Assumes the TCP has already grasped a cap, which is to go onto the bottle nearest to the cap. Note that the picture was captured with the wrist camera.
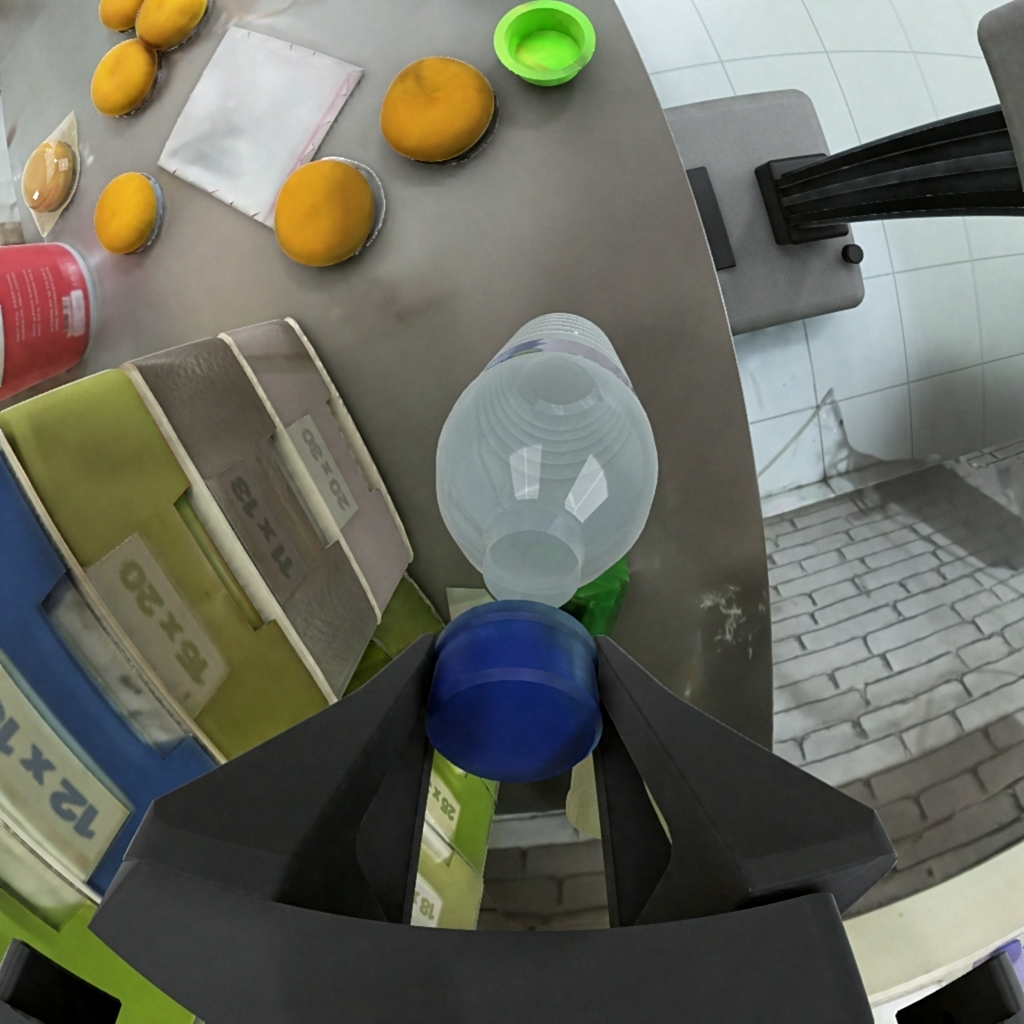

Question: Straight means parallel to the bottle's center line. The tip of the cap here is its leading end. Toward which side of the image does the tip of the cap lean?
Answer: Left
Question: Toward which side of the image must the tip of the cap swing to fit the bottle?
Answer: Right
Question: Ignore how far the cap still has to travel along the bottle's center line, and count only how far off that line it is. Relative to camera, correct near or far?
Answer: Near
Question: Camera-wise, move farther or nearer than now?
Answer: Nearer
